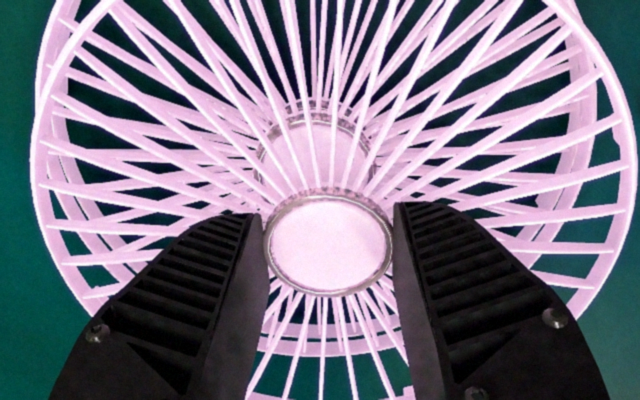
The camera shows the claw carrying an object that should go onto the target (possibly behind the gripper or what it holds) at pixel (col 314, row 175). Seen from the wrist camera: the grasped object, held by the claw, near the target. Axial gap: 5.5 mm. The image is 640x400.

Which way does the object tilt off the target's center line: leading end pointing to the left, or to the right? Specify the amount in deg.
right, 1°
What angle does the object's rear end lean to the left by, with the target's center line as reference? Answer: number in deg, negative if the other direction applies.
+1
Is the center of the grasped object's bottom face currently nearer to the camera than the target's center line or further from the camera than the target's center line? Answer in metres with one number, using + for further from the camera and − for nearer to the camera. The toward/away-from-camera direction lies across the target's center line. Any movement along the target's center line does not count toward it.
+0.0097
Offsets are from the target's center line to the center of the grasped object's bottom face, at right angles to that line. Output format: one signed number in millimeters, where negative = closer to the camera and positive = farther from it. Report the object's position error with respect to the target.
9.7
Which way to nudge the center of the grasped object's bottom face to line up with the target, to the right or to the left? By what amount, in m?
left, 0.0038 m
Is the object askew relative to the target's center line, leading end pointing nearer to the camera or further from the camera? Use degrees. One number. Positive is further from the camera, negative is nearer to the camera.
-1
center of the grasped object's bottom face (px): [329, 219]
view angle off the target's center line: 30°
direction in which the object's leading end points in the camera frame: [0.03, -0.55, 0.83]
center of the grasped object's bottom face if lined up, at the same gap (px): [314, 186]
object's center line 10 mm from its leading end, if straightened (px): [329, 243]
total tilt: 2°
